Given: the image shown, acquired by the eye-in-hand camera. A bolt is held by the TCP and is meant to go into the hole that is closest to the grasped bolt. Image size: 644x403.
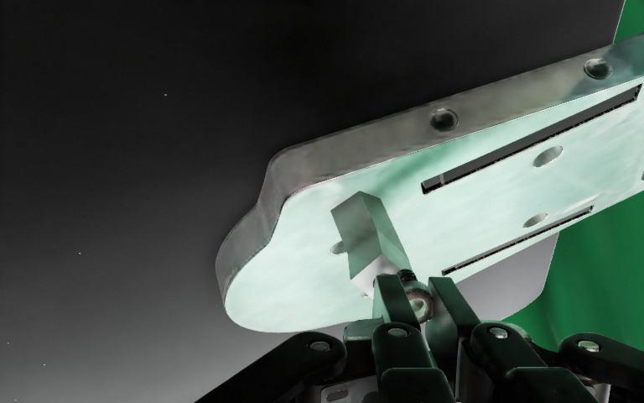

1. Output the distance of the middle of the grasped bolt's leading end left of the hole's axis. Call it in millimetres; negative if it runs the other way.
-7.3

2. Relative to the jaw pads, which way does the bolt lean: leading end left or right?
Right

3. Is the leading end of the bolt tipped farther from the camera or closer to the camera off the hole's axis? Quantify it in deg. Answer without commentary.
Farther, 9.7°

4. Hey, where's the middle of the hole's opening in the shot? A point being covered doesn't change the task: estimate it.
(384,283)

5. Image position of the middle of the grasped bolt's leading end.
(405,279)

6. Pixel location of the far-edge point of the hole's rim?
(387,293)

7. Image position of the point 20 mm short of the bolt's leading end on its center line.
(414,302)

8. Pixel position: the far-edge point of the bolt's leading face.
(407,289)

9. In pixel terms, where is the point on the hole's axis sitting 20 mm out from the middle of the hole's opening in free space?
(391,317)

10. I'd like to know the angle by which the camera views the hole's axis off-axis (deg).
32.1°

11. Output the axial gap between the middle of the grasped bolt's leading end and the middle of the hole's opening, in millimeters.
0.8 mm

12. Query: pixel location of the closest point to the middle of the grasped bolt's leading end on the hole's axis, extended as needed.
(384,284)

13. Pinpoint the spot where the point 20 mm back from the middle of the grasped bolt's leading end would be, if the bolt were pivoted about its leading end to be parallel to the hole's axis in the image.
(415,312)

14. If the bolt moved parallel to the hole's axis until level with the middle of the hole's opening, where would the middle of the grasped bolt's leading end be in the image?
(405,278)
